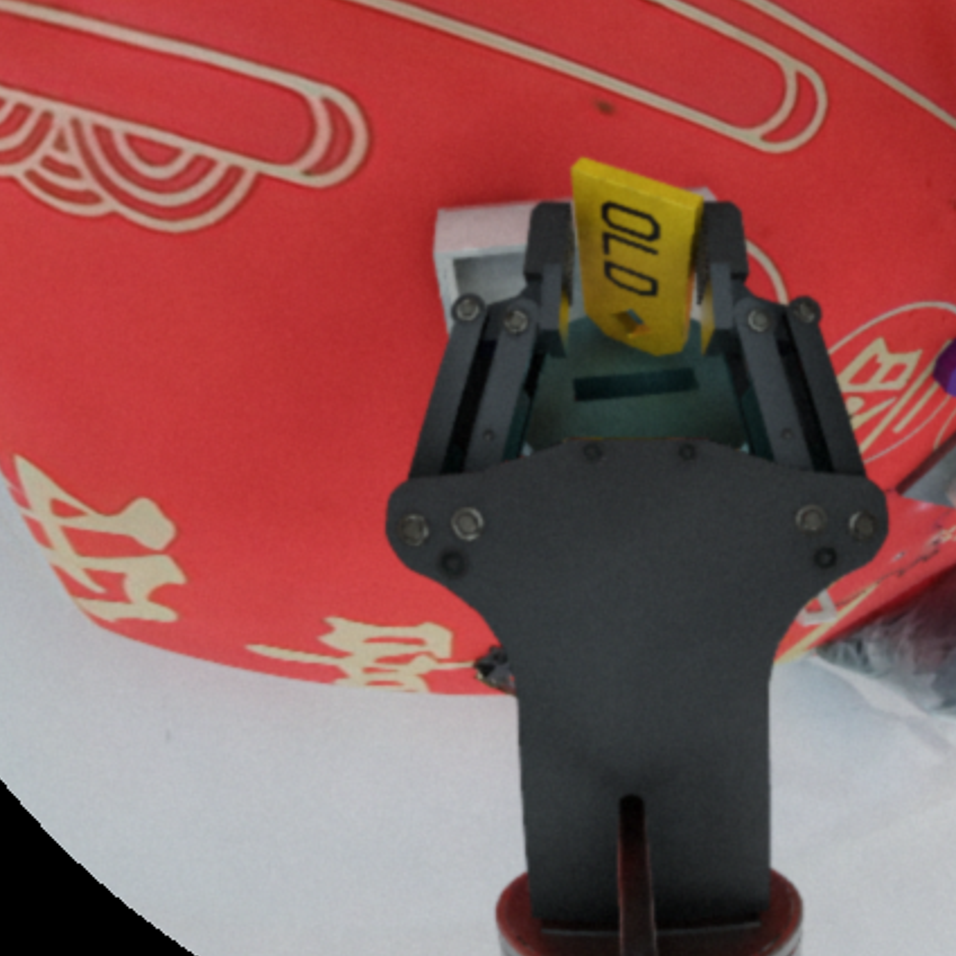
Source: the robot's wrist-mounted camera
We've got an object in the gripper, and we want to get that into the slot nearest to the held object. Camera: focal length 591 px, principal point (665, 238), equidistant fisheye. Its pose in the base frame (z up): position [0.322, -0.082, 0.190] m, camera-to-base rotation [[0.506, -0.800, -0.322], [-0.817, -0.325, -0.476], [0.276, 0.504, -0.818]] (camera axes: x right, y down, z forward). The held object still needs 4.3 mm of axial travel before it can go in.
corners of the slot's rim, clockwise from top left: (572, 378), (692, 367), (699, 389), (574, 402)
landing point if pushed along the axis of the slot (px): (635, 351)
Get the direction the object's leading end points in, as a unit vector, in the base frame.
[-0.81, -0.54, -0.24]
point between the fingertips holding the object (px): (635, 216)
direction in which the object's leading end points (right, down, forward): [-0.04, 0.70, 0.71]
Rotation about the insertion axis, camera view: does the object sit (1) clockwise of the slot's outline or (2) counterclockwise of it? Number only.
1
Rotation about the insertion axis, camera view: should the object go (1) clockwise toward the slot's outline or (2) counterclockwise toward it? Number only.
2
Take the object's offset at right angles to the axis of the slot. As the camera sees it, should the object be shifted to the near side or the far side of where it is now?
the near side
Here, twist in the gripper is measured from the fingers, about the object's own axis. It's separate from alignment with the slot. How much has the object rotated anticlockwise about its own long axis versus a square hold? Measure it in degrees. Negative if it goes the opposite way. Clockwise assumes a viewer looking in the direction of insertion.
-27
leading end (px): (635, 339)
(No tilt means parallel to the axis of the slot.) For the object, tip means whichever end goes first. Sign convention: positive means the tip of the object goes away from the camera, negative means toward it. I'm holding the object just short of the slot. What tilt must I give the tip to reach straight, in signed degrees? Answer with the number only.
-14
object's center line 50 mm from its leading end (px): (635, 211)
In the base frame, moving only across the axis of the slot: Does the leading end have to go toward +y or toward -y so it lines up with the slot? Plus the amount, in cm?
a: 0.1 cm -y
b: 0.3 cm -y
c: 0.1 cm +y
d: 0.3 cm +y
d
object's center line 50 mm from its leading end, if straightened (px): (635, 182)
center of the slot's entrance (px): (635, 384)
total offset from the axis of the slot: 1.4 cm
